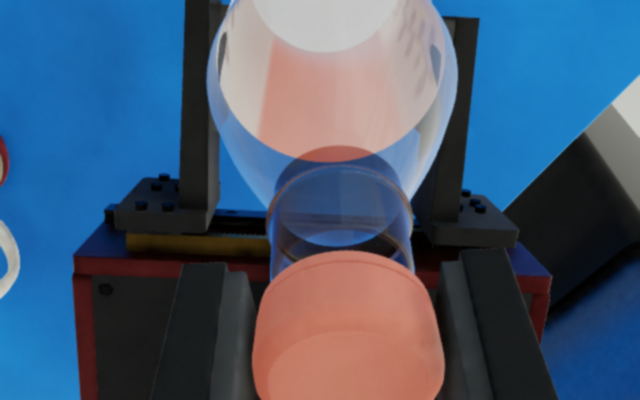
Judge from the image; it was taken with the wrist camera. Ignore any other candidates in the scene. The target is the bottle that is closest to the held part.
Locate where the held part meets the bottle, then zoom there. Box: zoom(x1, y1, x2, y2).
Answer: zoom(230, 120, 510, 400)
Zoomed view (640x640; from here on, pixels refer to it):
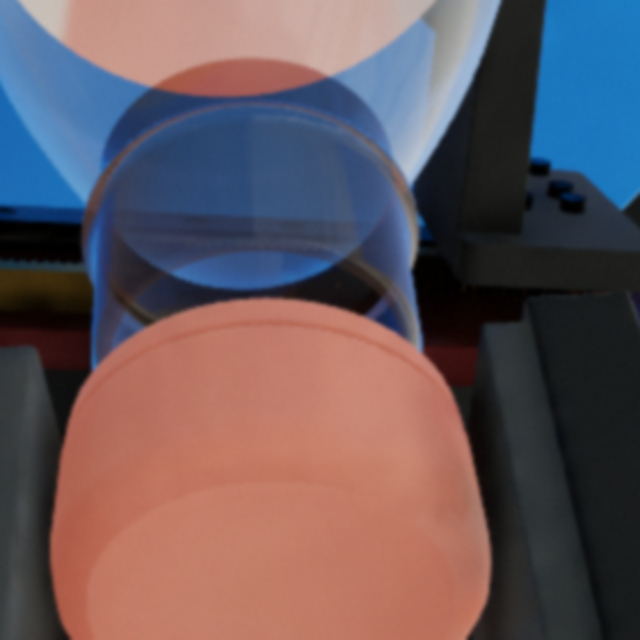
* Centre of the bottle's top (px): [257, 361]
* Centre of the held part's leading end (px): [263, 443]
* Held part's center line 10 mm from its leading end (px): [267, 549]
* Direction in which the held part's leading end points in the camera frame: [0.01, -0.57, 0.82]
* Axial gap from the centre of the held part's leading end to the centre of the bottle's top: 4.9 mm
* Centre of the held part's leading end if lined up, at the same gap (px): [260, 409]

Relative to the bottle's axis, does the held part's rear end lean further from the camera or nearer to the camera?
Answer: Nearer

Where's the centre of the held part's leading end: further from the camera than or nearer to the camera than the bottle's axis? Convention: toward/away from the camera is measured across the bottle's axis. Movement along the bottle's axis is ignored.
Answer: Further
